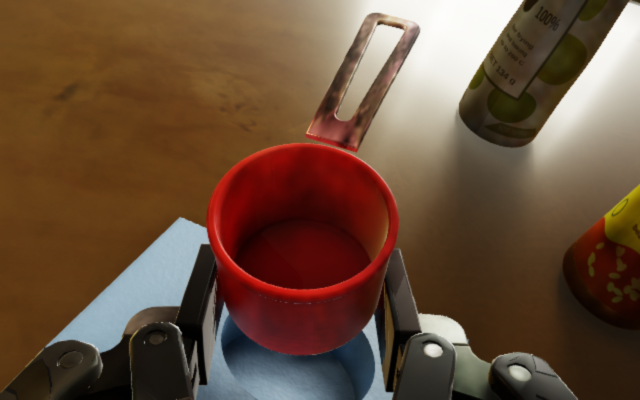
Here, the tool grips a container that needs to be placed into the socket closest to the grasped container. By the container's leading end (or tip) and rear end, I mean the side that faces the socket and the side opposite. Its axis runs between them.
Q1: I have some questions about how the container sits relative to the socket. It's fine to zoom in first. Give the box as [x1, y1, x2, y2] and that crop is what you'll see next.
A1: [190, 10, 580, 400]
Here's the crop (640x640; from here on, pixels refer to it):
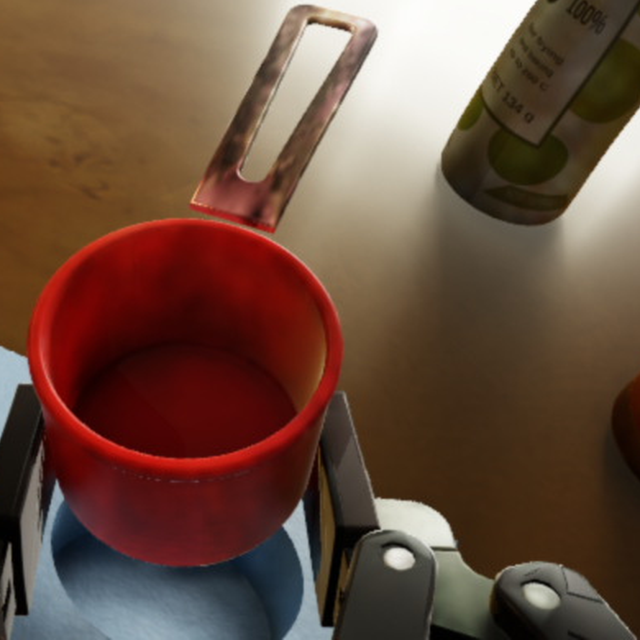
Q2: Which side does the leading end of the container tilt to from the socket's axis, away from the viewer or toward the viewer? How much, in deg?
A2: 23° away
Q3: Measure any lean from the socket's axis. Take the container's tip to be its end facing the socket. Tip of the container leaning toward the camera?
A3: No
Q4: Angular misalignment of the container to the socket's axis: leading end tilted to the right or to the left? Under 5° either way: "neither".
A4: right
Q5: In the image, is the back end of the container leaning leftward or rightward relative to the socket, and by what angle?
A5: Leftward, 9°
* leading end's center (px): (183, 443)
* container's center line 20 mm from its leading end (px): (184, 386)
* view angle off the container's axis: 29°
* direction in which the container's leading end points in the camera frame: [-0.04, 0.61, 0.79]
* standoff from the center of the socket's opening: 28.5 mm
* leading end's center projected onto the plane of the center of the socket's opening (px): (147, 544)
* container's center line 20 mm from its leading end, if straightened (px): (213, 362)
